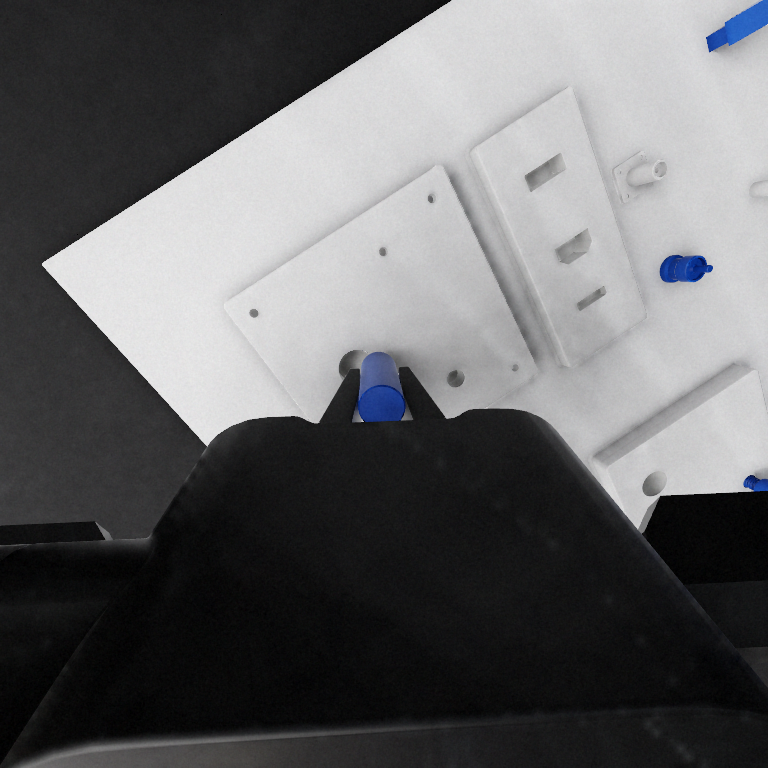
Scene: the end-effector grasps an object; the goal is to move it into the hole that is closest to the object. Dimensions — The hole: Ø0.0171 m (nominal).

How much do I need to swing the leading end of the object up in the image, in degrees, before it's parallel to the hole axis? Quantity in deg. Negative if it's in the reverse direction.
-1

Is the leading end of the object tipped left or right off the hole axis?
Right

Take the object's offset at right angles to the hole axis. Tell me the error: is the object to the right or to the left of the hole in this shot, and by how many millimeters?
To the right, 9 millimeters

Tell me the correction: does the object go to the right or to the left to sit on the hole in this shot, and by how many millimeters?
To the left, 9 millimeters
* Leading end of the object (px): (378, 368)
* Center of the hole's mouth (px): (357, 368)
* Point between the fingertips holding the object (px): (376, 376)
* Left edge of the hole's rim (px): (338, 369)
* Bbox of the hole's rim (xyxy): [339, 350, 375, 385]
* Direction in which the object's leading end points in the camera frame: [-0.04, -0.31, 0.95]
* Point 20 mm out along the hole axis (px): (363, 379)
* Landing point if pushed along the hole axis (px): (376, 366)
